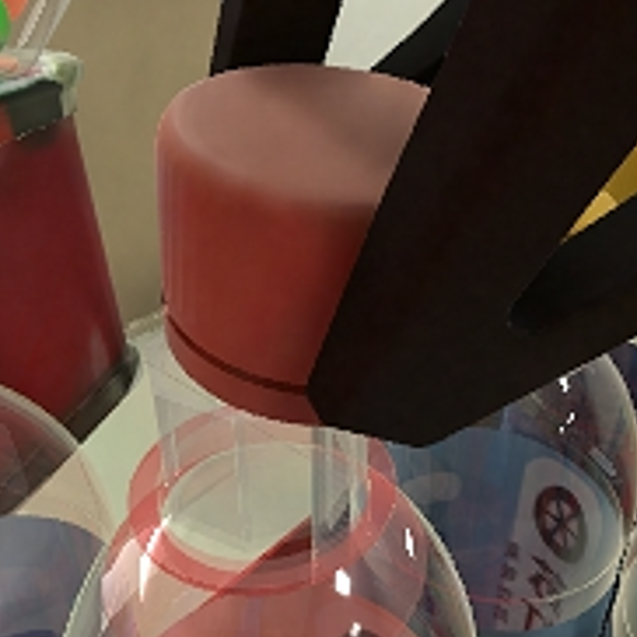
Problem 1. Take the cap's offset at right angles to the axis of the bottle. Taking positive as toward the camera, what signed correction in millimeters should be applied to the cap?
-4 mm
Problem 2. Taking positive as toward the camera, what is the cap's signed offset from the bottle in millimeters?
+4 mm
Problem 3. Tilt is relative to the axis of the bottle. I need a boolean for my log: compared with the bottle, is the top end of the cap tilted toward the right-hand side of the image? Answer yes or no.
yes
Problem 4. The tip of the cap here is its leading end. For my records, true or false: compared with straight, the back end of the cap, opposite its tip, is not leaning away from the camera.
True
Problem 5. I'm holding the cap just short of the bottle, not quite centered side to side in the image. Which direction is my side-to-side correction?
Leftward.
